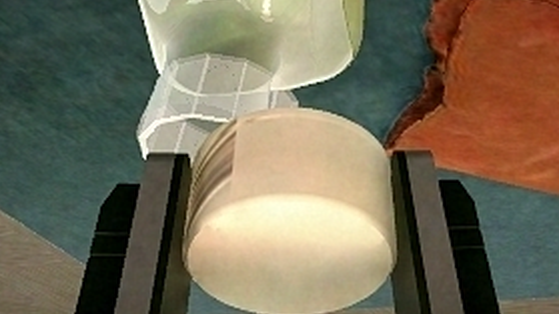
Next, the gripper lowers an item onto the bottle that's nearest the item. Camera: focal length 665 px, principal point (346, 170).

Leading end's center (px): (292, 179)
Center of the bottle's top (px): (214, 159)
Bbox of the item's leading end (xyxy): [192, 107, 391, 237]
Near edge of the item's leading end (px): (310, 108)
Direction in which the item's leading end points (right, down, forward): [-0.04, -0.75, 0.66]
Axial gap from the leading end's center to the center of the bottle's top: 10.1 mm
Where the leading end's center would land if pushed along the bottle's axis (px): (299, 137)
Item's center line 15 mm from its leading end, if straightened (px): (281, 248)
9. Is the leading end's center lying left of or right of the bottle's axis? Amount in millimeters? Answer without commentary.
16.5 mm right
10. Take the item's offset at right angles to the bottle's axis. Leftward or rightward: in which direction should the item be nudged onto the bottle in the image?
Leftward
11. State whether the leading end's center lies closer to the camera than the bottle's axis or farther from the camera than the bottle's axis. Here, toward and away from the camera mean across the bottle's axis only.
Closer
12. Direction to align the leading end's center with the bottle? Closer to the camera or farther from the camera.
Farther
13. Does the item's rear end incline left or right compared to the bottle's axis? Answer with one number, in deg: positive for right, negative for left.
+5
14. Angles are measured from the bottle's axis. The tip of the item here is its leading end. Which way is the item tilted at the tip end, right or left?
Left
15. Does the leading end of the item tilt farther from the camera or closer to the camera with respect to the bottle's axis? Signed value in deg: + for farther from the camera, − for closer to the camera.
+11
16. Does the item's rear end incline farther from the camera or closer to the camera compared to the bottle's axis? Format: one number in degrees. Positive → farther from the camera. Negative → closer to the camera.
-11
